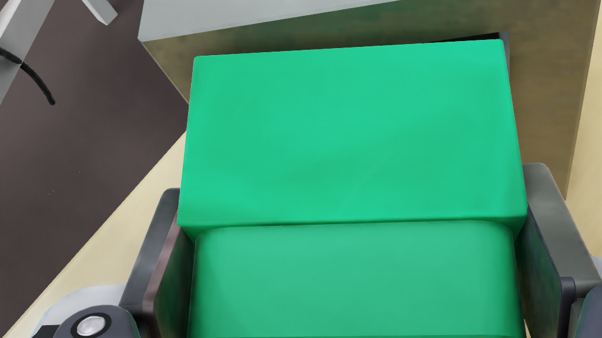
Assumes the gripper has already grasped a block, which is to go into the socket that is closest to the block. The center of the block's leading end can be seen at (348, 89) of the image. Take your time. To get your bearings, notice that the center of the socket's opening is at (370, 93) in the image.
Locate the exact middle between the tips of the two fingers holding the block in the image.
(350, 210)
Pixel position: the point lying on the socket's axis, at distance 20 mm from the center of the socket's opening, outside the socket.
(372, 166)
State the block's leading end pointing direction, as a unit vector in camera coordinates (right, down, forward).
[0.01, -0.89, 0.45]
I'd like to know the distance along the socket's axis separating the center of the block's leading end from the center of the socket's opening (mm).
6.8
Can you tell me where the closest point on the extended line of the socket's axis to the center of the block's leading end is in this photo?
(371, 116)
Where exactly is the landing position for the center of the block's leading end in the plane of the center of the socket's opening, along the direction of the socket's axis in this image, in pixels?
(348, 64)
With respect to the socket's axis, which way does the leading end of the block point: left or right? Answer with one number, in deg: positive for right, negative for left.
-1
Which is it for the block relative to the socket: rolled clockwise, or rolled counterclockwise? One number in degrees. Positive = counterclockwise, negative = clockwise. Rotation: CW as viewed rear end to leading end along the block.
-9
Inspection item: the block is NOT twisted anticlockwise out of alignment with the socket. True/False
True
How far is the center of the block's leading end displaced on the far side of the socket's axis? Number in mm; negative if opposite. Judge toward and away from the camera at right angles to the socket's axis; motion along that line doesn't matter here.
-11.7
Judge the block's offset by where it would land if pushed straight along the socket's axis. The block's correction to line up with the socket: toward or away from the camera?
Away
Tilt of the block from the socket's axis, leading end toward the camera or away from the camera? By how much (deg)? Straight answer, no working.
1 degree toward
